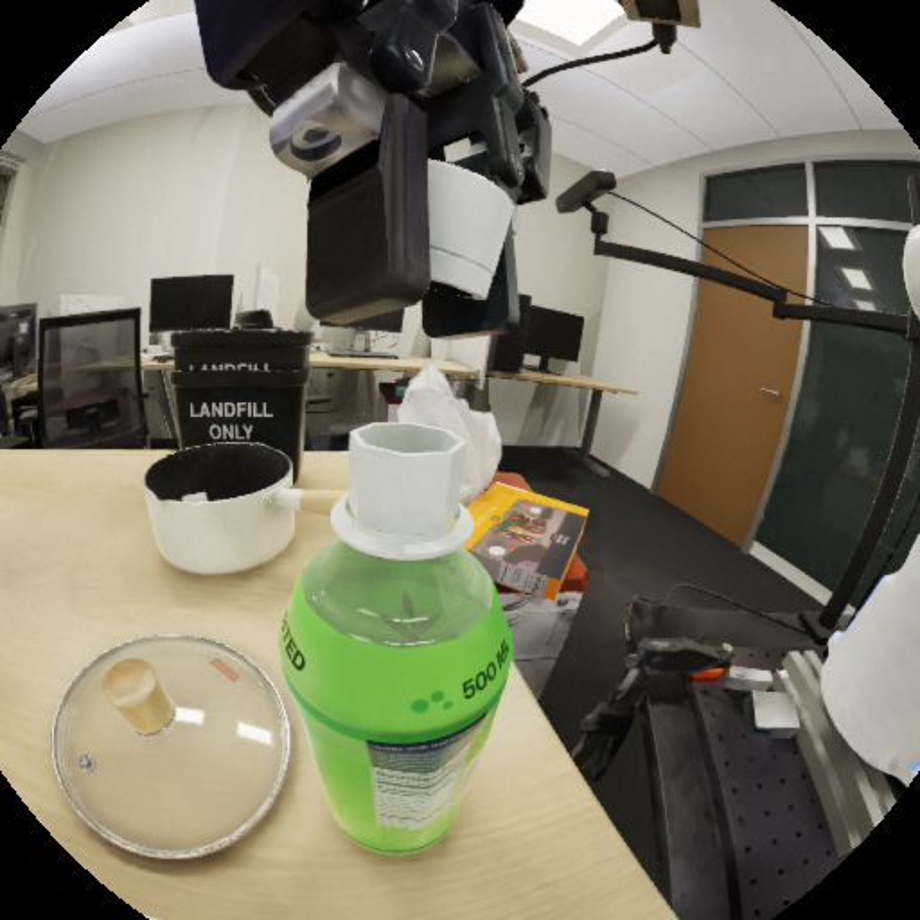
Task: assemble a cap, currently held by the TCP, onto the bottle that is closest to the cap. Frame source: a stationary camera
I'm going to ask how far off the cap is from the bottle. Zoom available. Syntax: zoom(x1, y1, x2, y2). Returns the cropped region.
zoom(240, 60, 690, 510)
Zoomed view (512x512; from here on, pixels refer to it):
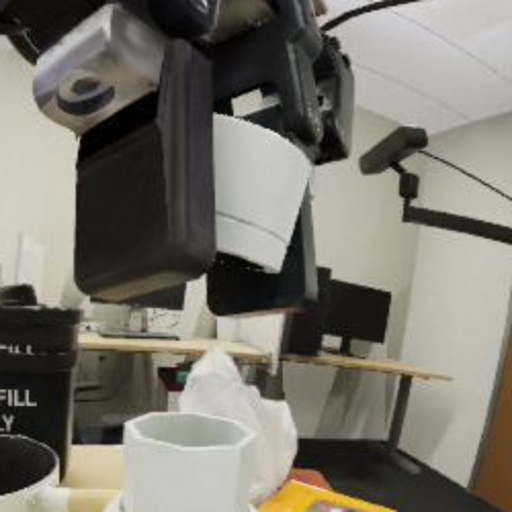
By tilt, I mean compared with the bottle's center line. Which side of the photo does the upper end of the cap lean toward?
The right.
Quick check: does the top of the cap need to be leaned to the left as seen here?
Yes.
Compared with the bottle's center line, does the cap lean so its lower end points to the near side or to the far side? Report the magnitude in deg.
Far side, 2°
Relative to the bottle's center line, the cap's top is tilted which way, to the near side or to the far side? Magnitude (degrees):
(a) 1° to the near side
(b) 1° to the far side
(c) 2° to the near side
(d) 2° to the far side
c
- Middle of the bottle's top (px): [190, 428]
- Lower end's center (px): [195, 251]
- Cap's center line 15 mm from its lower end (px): [220, 172]
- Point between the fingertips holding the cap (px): [213, 300]
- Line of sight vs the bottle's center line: 74°
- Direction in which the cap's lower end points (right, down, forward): [-0.28, 0.90, 0.33]
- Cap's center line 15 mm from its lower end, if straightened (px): [206, 171]
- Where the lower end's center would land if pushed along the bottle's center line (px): [177, 427]
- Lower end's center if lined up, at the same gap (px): [209, 253]
